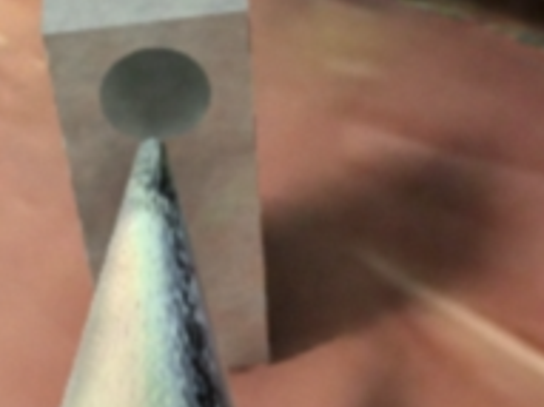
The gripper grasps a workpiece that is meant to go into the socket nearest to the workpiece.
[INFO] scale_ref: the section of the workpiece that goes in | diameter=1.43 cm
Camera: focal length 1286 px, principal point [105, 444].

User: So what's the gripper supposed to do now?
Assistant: Swing the workpiece's back end 2° right and 12° towards the camera, pivoting on its leading end. Shift the workpiece 5.2 mm towards the camera. Then push it straight in.
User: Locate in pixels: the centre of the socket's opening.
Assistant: [155, 96]
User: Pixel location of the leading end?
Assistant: [153, 138]
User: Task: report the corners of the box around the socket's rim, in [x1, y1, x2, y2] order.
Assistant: [99, 47, 210, 141]
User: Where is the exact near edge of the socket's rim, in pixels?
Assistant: [153, 47]
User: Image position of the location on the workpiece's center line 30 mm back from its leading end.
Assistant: [150, 310]
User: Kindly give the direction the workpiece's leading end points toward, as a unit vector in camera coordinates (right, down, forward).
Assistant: [0.03, -0.89, 0.45]
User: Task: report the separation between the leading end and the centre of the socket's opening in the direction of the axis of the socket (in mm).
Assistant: 2.9 mm
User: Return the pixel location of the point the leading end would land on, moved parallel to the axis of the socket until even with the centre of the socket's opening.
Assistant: [152, 125]
